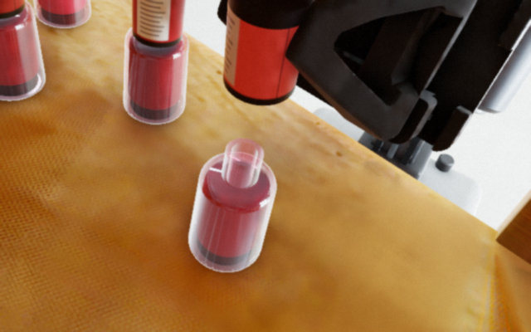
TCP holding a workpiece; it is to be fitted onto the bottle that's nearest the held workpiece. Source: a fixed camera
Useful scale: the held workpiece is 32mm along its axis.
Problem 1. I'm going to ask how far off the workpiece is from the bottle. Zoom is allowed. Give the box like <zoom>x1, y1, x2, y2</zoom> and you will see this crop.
<zoom>120, 0, 380, 260</zoom>
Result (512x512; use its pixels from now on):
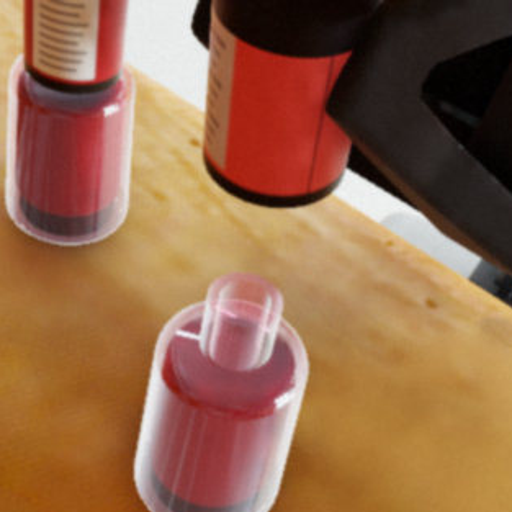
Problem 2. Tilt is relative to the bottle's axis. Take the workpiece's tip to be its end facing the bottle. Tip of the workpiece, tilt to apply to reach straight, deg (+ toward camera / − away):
4°
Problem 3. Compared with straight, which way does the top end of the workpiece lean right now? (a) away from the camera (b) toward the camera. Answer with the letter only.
b
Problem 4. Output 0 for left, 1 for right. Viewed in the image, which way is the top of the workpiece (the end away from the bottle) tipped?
0
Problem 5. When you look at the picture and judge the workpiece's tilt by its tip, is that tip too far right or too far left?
The tip is too far right.
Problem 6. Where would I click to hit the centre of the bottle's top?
[245, 299]
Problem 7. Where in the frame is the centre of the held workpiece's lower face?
[274, 157]
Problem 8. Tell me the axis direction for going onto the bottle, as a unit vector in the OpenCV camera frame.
[-0.18, 0.67, 0.72]
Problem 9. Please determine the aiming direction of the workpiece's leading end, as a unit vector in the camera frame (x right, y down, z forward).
[-0.11, 0.63, 0.77]
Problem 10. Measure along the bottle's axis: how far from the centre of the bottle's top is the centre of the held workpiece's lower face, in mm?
30.1 mm
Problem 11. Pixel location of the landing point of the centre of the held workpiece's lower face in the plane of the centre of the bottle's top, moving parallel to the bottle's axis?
[244, 296]
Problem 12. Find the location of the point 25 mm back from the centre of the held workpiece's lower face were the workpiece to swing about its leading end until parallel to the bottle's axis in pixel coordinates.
[306, 10]
